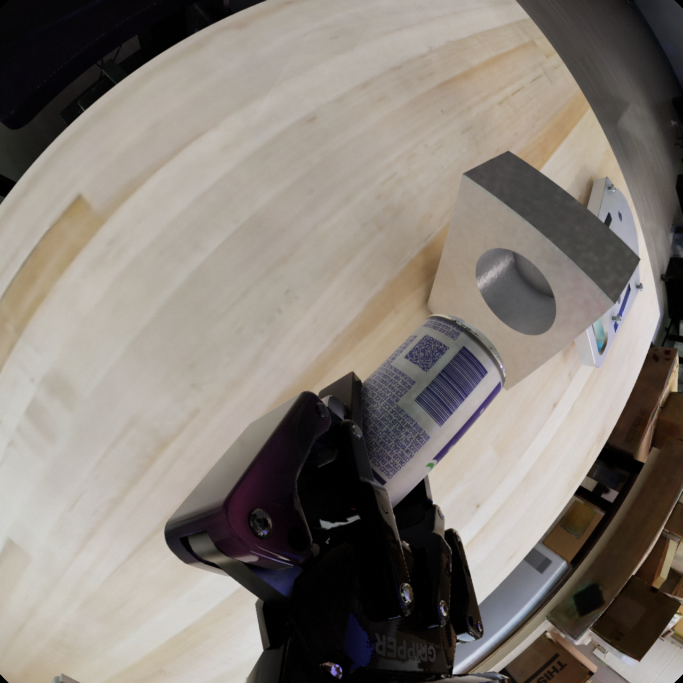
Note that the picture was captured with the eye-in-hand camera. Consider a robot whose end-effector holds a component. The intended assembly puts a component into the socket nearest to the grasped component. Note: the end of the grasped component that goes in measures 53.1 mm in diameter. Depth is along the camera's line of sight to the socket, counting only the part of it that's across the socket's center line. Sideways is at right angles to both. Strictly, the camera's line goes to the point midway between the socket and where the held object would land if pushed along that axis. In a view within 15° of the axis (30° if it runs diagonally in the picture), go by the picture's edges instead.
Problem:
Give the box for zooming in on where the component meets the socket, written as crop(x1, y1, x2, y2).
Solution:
crop(340, 210, 630, 500)
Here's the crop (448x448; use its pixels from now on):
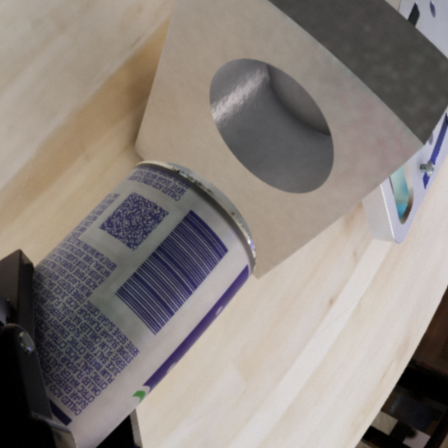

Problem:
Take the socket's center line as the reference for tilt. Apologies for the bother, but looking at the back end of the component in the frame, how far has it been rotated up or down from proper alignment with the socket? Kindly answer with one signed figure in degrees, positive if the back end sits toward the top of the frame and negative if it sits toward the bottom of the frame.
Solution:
-6°

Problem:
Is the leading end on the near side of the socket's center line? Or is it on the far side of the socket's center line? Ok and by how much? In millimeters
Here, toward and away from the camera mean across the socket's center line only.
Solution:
Far side, 11.5 mm

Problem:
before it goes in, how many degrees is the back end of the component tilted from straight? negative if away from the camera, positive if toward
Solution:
-4°

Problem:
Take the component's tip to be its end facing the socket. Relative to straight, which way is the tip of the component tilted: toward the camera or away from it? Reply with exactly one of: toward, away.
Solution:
toward

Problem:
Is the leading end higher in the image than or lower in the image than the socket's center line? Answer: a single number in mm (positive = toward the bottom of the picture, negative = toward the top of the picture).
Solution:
5.0

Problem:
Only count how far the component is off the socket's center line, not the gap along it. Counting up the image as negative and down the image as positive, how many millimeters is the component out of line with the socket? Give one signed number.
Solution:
+5.0 mm

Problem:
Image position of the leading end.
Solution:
(200, 211)

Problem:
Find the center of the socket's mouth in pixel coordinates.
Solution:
(268, 129)

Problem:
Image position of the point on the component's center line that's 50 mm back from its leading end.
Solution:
(99, 322)

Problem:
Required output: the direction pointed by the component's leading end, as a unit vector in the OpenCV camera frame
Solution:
[0.72, -0.68, 0.15]

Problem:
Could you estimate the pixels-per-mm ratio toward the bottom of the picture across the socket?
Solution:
2.9

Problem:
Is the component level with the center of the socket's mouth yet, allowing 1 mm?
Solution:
No

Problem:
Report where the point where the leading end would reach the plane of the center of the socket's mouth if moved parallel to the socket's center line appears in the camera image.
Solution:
(263, 153)

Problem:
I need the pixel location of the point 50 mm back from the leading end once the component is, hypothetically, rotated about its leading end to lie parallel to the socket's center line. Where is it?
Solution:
(89, 308)

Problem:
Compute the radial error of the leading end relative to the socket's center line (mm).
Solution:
12.5 mm
